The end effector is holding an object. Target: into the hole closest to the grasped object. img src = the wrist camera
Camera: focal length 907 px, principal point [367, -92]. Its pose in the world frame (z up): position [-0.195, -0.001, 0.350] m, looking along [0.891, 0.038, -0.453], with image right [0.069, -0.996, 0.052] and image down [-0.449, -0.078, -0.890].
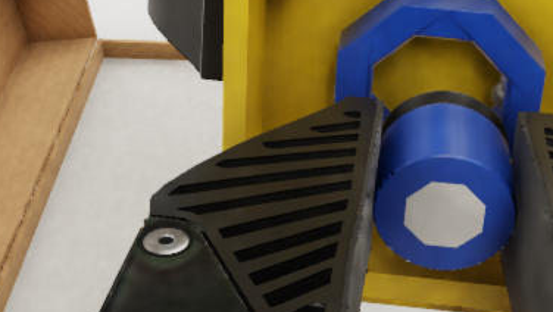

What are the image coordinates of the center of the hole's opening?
[436, 100]
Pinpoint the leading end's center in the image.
[442, 137]
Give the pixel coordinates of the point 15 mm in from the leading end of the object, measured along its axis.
[444, 195]
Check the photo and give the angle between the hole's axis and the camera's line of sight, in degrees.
34°
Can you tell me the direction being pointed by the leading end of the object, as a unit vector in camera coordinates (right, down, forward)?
[0.06, -0.37, 0.93]
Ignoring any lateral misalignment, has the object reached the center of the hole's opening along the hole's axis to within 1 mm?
No
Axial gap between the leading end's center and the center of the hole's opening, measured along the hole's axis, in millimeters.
4 mm
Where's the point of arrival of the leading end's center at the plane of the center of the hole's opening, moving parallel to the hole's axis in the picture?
[442, 122]
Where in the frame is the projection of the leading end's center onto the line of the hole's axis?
[436, 114]
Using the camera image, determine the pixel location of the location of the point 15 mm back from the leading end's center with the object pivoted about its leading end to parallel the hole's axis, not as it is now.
[444, 195]
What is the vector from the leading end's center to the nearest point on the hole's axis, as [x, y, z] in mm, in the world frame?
[0.4, 1.5, 4.5]
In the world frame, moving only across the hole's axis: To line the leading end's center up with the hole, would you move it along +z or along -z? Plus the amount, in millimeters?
+z, 5 mm
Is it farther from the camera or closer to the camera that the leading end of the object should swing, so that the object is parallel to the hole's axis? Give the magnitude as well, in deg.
0°
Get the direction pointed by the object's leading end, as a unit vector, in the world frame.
[1.00, 0.00, -0.08]
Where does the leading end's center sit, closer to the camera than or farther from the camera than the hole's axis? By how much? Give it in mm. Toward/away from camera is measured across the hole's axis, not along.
Farther, 5 mm
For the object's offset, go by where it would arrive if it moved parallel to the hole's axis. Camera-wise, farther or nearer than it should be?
Farther
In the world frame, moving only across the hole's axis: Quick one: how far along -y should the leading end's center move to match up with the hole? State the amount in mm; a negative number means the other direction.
-1
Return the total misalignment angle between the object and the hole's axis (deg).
0°
